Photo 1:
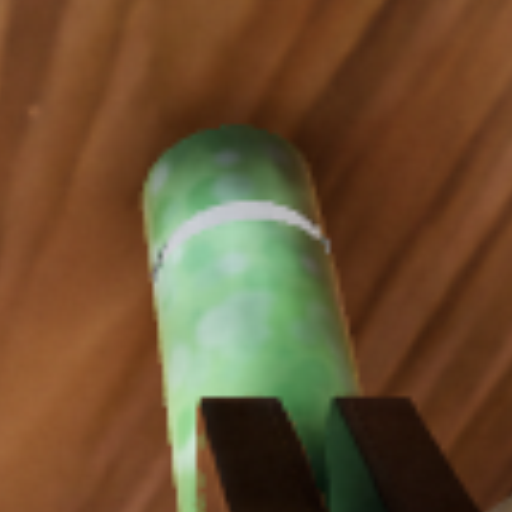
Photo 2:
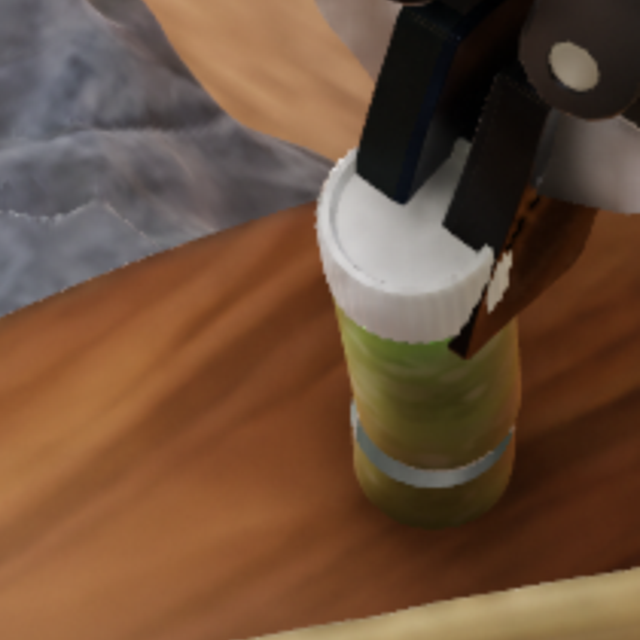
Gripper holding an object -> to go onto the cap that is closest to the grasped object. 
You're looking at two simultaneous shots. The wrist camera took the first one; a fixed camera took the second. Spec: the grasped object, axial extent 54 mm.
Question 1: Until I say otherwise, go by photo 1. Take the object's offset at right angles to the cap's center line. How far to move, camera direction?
1.5 mm away from the camera.
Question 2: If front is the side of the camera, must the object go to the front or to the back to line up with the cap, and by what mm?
To the back, 1.5 mm.
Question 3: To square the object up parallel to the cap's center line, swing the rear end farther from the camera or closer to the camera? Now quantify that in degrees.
closer, 4°
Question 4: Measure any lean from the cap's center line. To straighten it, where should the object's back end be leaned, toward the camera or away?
It should be leaned toward the camera.
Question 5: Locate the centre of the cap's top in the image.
[236, 242]
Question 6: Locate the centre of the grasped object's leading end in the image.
[239, 252]
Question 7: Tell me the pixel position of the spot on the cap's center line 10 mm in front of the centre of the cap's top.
[249, 307]
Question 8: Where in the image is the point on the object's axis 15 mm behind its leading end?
[258, 361]
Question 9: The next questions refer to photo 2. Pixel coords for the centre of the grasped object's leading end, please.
[439, 408]
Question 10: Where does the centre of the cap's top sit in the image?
[433, 430]
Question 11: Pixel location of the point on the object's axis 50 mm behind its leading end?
[420, 227]
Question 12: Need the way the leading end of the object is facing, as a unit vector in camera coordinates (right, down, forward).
[0.20, 0.34, 0.92]
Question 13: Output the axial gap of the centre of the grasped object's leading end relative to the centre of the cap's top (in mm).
3.3 mm
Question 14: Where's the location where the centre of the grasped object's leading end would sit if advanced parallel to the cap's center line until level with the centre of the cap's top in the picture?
[439, 419]
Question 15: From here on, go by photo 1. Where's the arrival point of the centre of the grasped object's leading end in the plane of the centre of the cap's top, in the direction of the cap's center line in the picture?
[235, 231]
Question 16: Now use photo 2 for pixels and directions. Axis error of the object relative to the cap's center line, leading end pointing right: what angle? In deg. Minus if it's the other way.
2
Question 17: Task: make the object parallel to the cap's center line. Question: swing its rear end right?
yes
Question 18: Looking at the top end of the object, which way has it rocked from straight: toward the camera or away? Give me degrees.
Toward the camera, 3°
